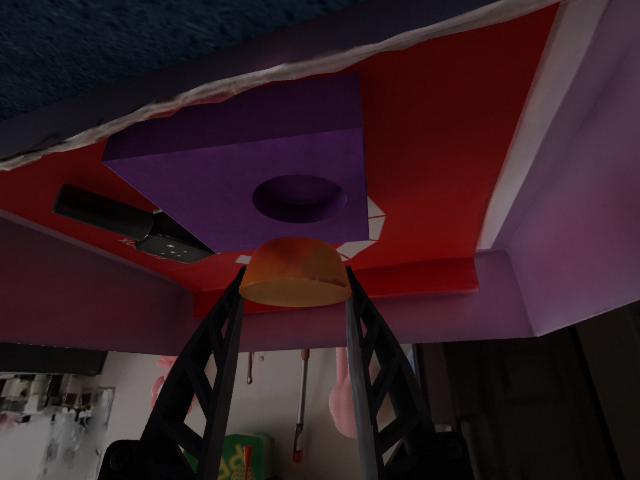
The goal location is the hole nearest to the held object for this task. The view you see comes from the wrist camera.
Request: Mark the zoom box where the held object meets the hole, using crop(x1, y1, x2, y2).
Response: crop(200, 120, 420, 340)
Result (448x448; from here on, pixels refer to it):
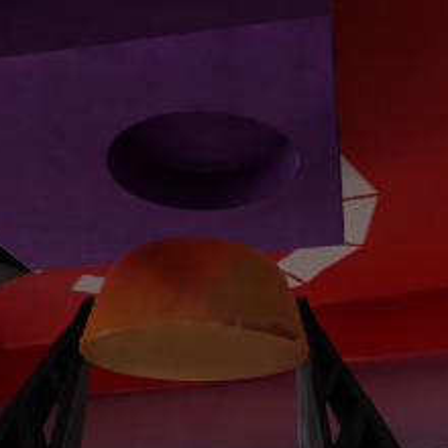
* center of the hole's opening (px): [203, 167]
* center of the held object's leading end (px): [197, 269]
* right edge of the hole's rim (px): [298, 168]
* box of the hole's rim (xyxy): [106, 110, 298, 210]
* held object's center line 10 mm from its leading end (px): [196, 321]
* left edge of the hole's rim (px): [106, 165]
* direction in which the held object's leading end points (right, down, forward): [0.00, -0.92, 0.40]
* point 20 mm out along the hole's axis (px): [202, 258]
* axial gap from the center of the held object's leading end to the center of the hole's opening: 23.2 mm
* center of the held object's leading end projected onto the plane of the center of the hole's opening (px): [198, 161]
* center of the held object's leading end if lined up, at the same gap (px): [202, 273]
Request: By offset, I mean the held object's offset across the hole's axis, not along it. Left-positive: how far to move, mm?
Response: -0.9 mm
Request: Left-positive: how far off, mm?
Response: 0.9 mm
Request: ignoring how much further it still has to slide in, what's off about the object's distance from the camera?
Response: it's too close
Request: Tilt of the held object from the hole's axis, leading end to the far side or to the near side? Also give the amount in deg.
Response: 0°
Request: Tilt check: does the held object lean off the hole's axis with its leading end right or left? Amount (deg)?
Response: right, 1°
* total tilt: 1°
